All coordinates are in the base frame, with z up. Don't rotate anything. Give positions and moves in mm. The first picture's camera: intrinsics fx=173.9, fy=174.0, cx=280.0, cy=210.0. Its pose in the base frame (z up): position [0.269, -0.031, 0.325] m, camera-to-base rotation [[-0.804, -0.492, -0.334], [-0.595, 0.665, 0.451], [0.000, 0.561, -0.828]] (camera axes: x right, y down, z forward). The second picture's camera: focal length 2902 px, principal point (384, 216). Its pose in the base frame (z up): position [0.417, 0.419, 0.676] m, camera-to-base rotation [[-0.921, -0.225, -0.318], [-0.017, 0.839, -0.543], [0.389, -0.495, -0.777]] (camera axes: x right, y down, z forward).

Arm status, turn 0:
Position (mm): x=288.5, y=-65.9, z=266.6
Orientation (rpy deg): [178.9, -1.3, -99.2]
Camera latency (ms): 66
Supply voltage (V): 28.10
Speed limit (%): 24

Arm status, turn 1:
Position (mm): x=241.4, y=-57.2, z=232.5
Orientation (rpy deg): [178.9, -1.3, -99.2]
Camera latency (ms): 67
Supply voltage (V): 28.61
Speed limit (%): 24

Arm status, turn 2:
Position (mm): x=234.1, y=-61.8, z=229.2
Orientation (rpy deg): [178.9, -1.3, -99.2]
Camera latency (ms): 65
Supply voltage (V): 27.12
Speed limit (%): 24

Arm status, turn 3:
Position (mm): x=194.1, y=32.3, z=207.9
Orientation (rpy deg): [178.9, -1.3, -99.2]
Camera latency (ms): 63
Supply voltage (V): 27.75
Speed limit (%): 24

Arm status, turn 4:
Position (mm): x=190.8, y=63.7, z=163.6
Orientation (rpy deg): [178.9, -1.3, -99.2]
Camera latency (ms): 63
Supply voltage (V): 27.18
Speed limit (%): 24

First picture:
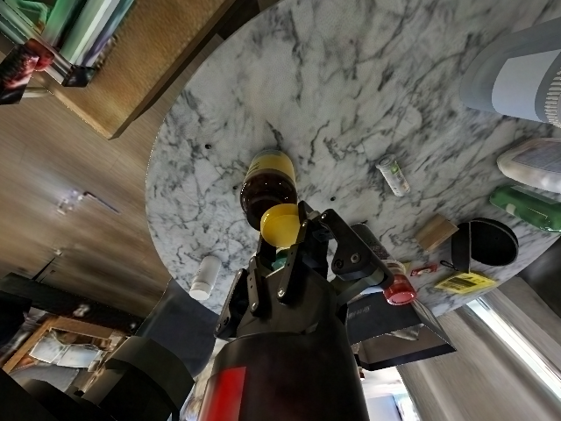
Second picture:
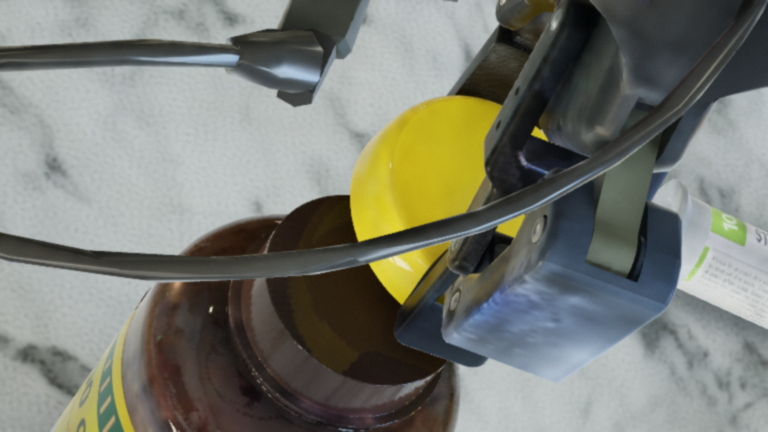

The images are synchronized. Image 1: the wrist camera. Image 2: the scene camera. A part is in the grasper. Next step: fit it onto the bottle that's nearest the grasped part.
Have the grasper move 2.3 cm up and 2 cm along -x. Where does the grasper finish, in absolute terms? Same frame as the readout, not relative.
x=170.8, y=63.7, z=186.6
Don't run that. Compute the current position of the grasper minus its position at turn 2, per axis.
x=-43.3, y=125.5, z=-65.6
